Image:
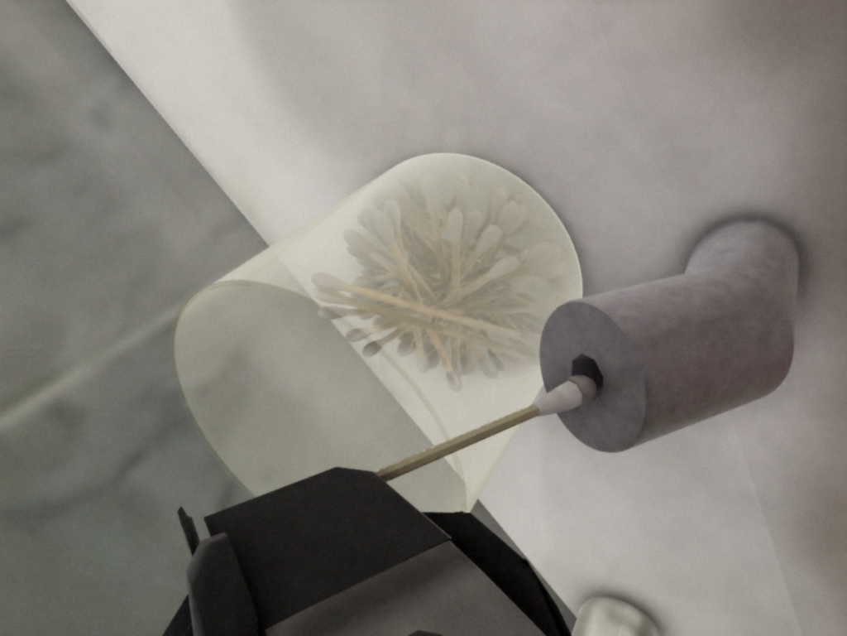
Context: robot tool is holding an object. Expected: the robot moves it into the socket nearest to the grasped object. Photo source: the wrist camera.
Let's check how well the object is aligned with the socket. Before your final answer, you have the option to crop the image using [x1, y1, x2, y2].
[460, 290, 690, 520]
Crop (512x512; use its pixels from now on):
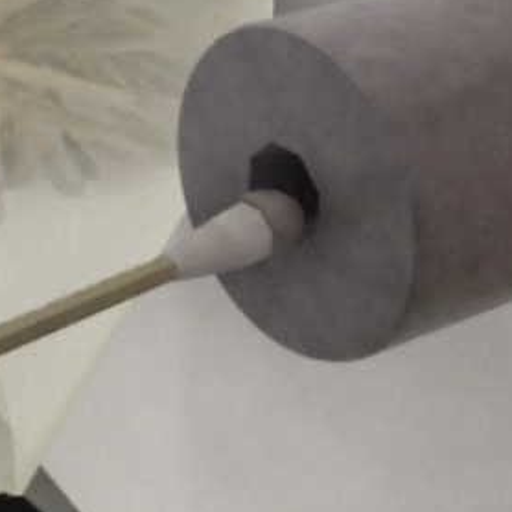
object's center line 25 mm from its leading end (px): (37, 323)
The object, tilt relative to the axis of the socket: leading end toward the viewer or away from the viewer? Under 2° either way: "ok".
ok
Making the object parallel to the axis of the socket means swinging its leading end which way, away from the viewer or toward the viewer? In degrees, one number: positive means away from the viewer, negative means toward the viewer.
-1.5
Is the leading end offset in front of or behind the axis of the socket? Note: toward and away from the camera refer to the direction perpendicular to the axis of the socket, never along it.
in front
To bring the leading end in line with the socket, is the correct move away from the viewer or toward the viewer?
away
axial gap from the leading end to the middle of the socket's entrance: 0.9 mm
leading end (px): (294, 212)
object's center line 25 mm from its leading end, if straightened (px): (24, 297)
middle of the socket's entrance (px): (282, 194)
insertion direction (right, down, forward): [0.89, -0.20, 0.42]
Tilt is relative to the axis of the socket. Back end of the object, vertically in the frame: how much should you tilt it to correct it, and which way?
4.5°, up
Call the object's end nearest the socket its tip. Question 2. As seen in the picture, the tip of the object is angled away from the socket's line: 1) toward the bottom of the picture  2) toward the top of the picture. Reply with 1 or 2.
2
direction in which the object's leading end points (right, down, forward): [0.85, -0.26, 0.45]
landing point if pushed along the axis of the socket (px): (303, 210)
